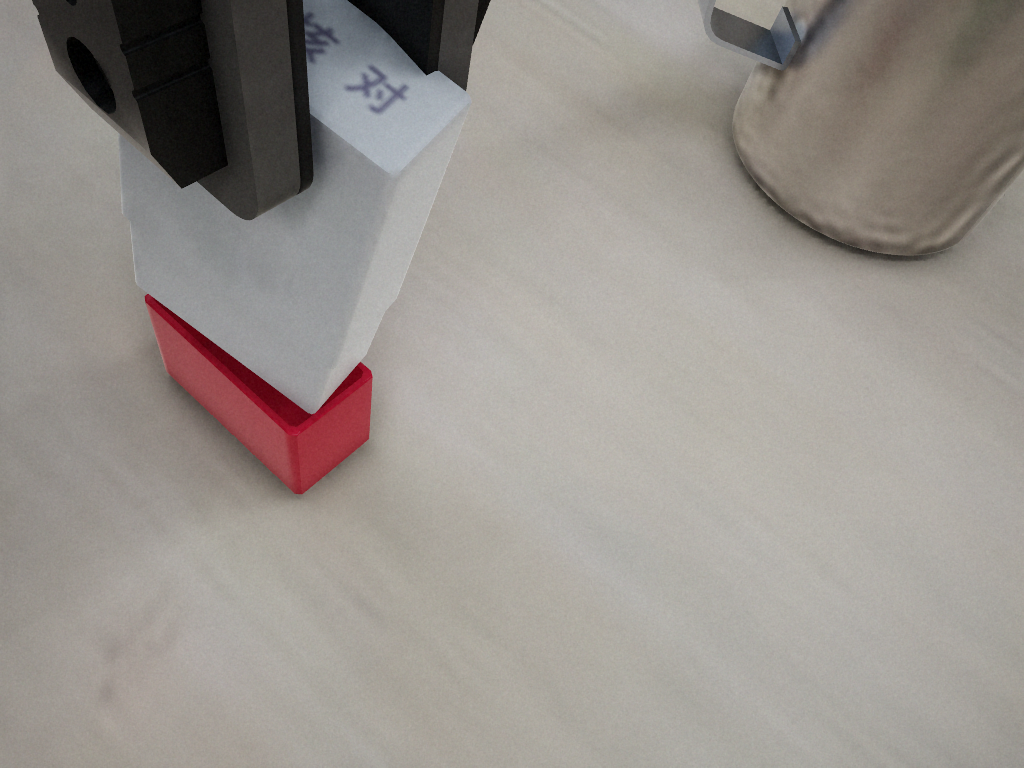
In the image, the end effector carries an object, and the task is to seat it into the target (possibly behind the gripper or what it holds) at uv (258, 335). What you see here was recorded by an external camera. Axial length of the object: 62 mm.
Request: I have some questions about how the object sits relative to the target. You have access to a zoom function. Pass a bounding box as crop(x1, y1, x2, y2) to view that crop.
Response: crop(50, 50, 540, 540)
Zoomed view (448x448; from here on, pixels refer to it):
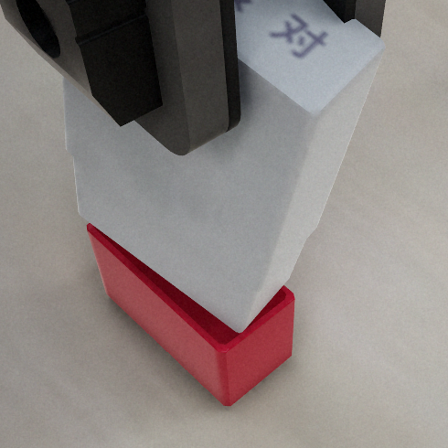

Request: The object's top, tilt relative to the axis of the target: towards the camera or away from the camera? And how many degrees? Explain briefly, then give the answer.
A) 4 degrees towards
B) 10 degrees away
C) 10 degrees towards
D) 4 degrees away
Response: If it were straight, the object would be seen about 37° from end-on
It's seen about 27° from end-on
Its top leans 37 - 27 = 10° towards the camera, so its bottom points away from the camera
Answer: C

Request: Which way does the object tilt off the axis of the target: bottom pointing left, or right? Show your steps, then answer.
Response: Bottom at (187, 244)
20 mm back along its center line: (196, 185)
If it were straight, that would be at (176, 166)
The difference has a component of 17.0 px right
At about 6.78 px/mm, that's 17.0 / 6.78 = 2.5 mm
Its top leans asin(2.5 / 20) = 7° that way, so its bottom points left
Answer: Left

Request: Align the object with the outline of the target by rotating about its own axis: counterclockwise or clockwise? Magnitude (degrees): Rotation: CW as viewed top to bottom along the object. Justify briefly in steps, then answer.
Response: Across its bottom, its midline runs from (107, 184) to (266, 304)
Matched to the target, that would run from (121, 174) to (253, 316)
So it's rolled about 11° counterclockwise
Answer: Clockwise, 11 degrees

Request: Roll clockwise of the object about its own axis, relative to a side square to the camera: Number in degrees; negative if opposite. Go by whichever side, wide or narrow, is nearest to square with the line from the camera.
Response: 32

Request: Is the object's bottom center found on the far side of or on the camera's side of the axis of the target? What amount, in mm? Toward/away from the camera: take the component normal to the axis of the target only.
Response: Camera's side, 0.3 mm
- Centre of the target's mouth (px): (190, 260)
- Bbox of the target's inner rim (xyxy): [90, 183, 290, 348]
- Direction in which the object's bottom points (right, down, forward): [-0.33, 0.39, 0.86]
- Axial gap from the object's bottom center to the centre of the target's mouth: 5.2 mm
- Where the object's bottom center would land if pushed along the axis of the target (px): (189, 262)
